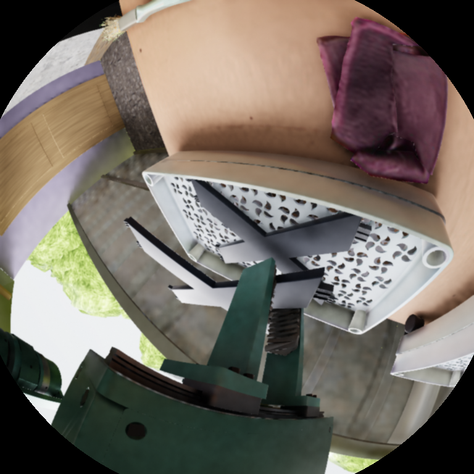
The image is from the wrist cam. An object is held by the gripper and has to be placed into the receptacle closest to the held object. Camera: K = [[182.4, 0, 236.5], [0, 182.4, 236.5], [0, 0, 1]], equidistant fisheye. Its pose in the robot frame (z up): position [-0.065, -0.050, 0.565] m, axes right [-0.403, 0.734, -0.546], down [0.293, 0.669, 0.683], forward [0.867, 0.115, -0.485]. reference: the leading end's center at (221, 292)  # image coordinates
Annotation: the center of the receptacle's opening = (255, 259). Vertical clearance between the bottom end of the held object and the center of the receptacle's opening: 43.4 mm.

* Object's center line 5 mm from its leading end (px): (218, 296)
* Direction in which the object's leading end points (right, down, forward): [0.41, -0.67, 0.62]
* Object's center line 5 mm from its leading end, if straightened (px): (217, 296)
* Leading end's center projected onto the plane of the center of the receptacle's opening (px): (245, 259)

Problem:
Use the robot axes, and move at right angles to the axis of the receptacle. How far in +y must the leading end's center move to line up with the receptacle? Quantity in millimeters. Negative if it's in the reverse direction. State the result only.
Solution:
+5.1

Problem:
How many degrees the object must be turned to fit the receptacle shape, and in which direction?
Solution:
3° counterclockwise

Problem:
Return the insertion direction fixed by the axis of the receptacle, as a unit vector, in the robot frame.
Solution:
[0.00, 0.00, -1.00]

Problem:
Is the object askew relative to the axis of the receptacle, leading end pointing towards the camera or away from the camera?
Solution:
Away

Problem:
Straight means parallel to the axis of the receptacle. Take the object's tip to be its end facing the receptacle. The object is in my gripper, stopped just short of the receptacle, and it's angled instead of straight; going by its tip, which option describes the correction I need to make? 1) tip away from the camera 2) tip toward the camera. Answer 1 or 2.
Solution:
2

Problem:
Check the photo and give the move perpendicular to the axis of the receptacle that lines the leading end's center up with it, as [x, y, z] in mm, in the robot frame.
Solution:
[-15.2, 5.1, 0.0]

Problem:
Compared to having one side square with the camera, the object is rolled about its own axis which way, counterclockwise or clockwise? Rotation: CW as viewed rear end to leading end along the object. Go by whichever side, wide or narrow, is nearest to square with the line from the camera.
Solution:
Counterclockwise

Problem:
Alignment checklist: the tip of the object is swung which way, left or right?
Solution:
left

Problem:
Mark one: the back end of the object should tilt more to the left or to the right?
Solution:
left

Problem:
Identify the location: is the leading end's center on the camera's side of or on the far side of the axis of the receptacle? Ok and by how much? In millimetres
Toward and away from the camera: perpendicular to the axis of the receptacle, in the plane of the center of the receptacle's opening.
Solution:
Far side, 13.2 mm

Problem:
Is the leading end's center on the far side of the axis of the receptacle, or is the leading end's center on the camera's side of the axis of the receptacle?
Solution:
Far side

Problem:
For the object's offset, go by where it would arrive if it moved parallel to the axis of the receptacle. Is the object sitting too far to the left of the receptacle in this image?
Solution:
Yes

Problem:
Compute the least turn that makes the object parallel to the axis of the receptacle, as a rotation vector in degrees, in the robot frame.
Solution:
[4, 10, 0]
